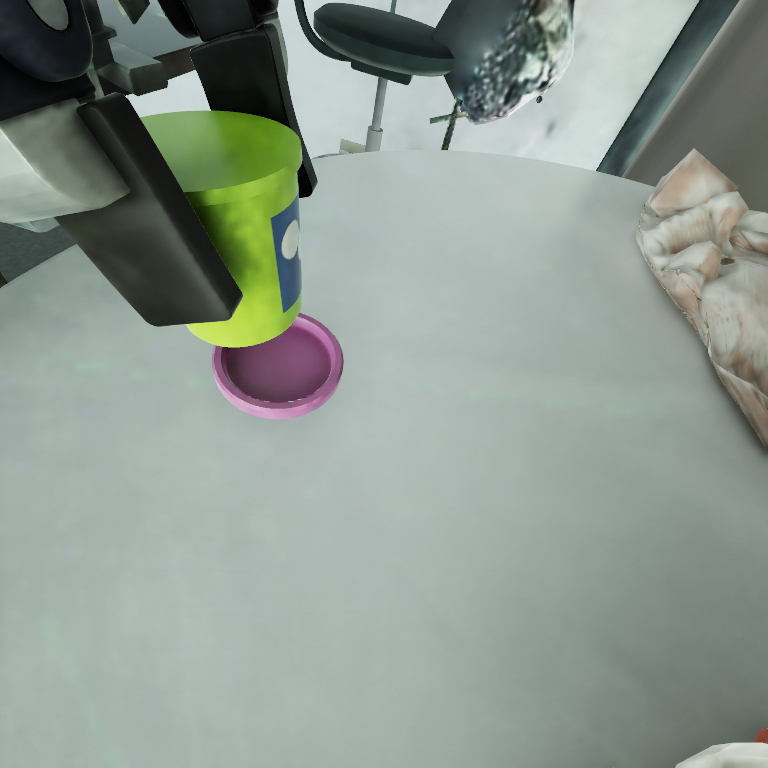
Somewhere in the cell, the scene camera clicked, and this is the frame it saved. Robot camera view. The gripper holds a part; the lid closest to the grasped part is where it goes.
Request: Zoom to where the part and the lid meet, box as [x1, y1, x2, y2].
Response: [60, 40, 480, 460]
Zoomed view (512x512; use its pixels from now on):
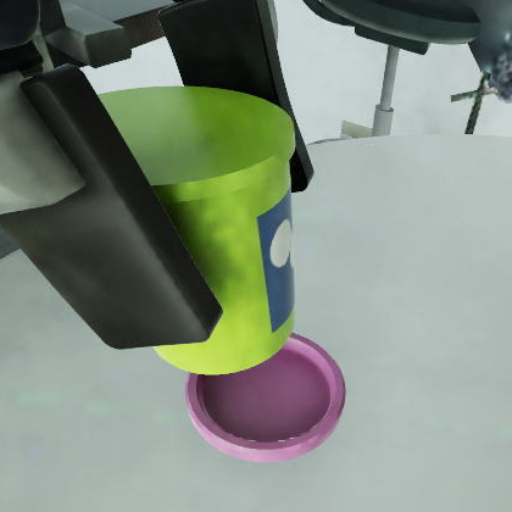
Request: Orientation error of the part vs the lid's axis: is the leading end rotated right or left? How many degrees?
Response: 6° right
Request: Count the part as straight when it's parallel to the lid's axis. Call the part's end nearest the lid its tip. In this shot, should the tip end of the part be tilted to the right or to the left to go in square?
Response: It should be tilted to the left.
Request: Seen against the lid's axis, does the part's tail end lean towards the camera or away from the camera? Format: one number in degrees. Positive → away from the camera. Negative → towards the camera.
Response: 4
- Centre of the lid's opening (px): (267, 383)
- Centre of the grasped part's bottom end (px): (226, 325)
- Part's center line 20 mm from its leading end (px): (206, 255)
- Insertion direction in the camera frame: [-0.18, 0.59, 0.78]
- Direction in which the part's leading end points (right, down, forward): [-0.07, 0.63, 0.77]
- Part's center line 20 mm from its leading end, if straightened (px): (216, 258)
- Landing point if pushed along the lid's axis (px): (235, 384)
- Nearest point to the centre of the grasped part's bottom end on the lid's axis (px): (263, 325)
